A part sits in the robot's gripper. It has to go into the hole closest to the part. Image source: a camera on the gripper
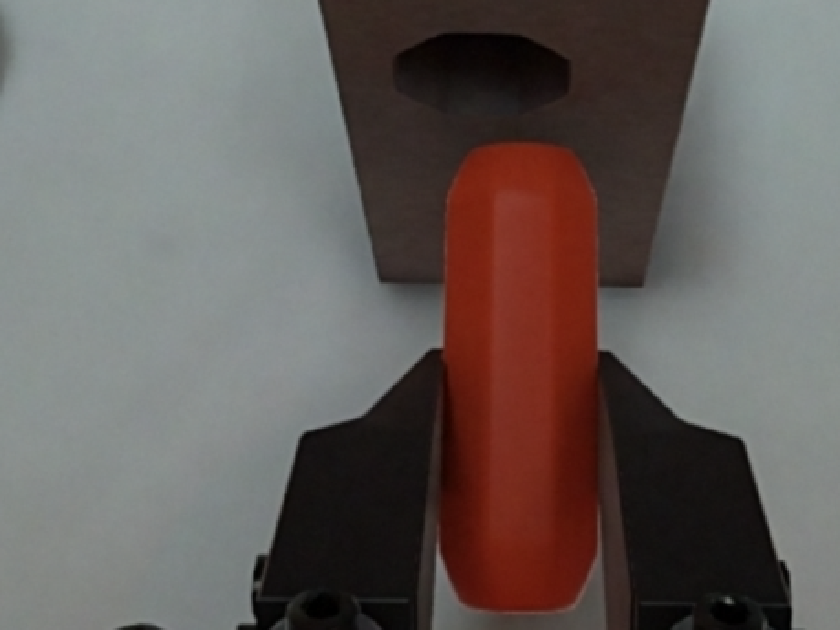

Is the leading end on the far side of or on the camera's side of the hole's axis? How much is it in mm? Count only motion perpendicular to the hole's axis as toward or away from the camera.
far side, 5.9 mm
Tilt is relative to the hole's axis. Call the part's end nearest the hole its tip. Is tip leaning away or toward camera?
toward
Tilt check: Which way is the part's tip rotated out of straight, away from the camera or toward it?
The tip is rotated 12° toward the camera.
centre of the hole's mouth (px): (482, 76)
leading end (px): (522, 152)
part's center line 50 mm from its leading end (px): (517, 600)
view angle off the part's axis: 78°
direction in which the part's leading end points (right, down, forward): [0.01, -0.95, 0.32]
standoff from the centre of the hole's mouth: 7.1 mm
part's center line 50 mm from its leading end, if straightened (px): (514, 596)
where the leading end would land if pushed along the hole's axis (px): (522, 99)
